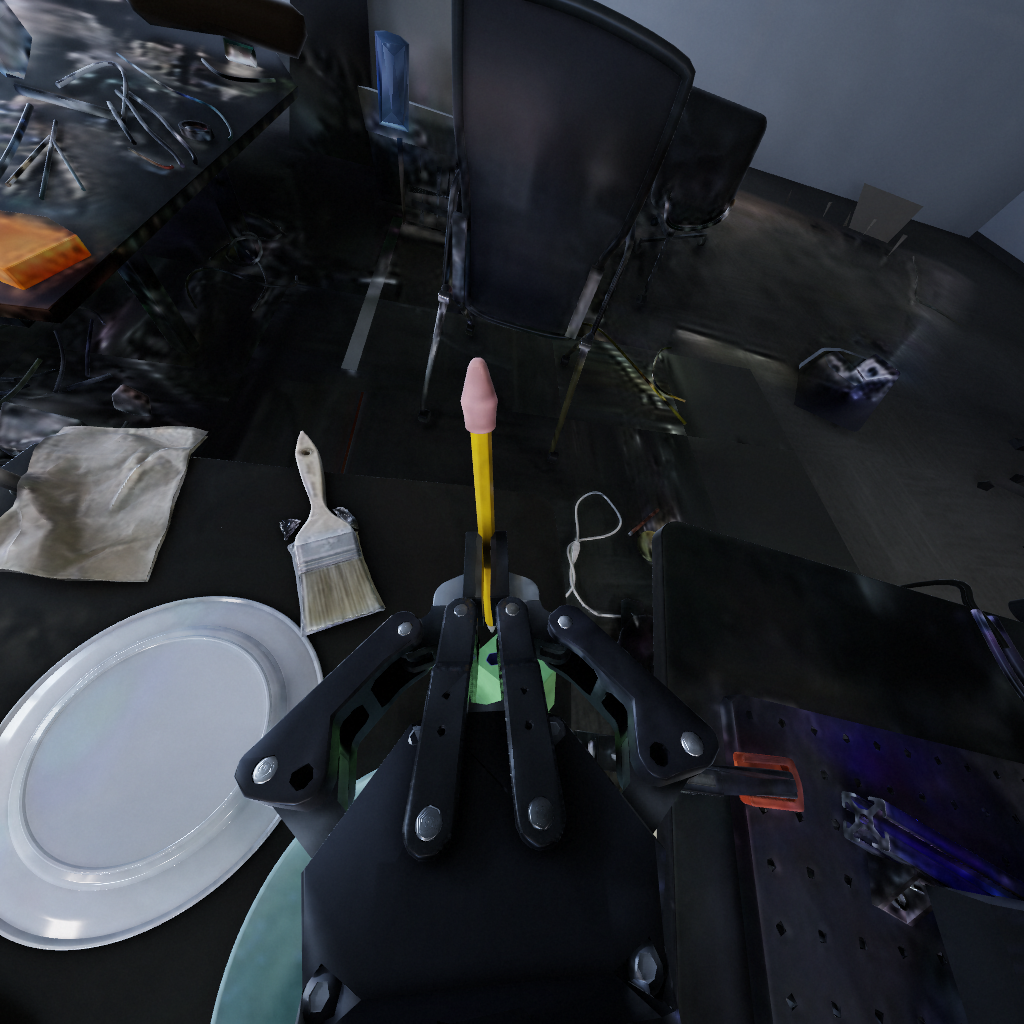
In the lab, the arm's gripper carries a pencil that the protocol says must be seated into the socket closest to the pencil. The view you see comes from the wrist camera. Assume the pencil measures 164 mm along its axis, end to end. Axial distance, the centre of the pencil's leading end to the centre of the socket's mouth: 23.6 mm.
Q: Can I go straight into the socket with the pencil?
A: No. Swing the pencil's rear end 12° farther from the camera, pivoting on its leading end. Then guide it straight in.
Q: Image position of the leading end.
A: [492, 633]
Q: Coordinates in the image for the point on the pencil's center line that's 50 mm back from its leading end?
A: [489, 583]
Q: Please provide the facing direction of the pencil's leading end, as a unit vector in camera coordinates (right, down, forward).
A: [-0.01, 0.75, 0.66]
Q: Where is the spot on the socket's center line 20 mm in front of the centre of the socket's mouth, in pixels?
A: [492, 637]
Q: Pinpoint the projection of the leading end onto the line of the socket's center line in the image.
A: [492, 633]
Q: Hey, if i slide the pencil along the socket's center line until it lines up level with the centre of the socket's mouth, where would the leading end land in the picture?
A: [494, 658]
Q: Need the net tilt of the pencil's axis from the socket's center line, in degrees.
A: 12°
